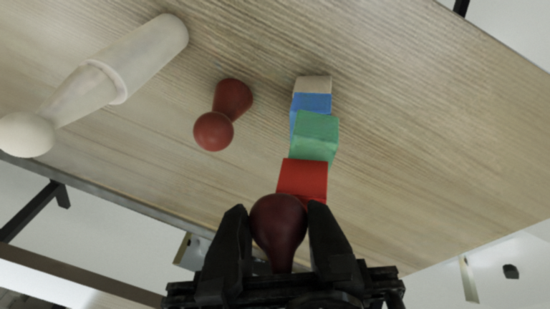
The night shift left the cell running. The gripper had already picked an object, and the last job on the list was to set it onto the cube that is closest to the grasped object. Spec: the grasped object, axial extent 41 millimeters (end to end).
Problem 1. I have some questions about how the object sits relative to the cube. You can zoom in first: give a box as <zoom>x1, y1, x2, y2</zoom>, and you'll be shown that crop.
<zoom>180, 129, 360, 309</zoom>
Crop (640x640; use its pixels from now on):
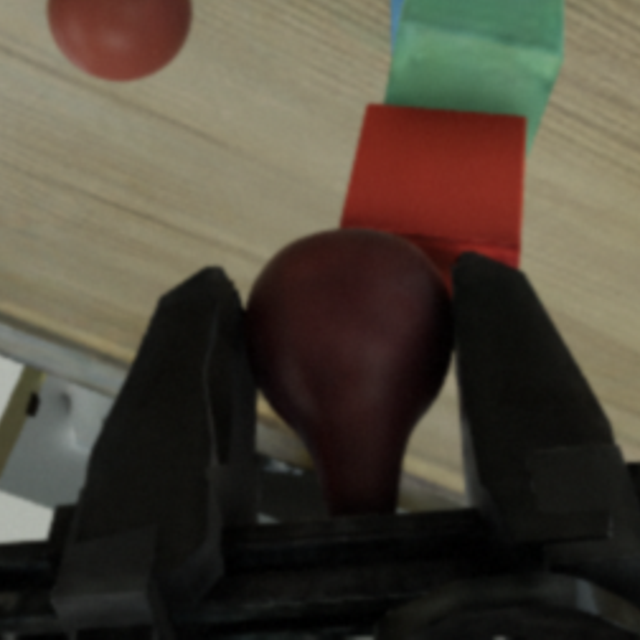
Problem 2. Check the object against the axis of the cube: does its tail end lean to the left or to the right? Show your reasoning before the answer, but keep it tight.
Leading end at (346,280)
30 mm back along its center line: (358,459)
If it were straight, that would be at (308,455)
The difference has a component of 49.6 px to the right
At about 7.15 px/mm, that's 49.6 / 7.15 = 6.9 mm
Its tail end leans asin(6.9 / 30) = 13° that way, so its leading end points to the left
=> Right
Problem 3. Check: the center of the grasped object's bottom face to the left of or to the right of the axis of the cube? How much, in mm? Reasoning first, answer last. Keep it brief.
Leading end at (346,280), cube at (429,289)
Gap along the axis ≈ 6.1 mm
Pushed straight on, it lands at (352,250)
Its miss has a component of 83.0 px to the left
Scale that way ≈ 5.91 px/mm
Offset = 83.0 / 5.91 = 14.0 mm
=> 14.0 mm left
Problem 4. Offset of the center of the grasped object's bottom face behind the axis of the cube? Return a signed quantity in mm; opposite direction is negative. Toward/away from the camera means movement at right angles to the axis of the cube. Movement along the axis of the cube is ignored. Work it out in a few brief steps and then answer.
Leading end at (346,280), cube at (429,289)
Gap along the axis ≈ 6.1 mm
Pushed straight on, it lands at (352,250)
Its miss has a component of 24.1 px toward the viewer
Scale that way ≈ 3.5 px/mm
Offset = 24.1 / 3.5 = 6.9 mm
=> -6.9
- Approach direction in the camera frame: [0.18, -0.67, 0.72]
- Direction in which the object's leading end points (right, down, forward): [-0.05, -0.69, 0.72]
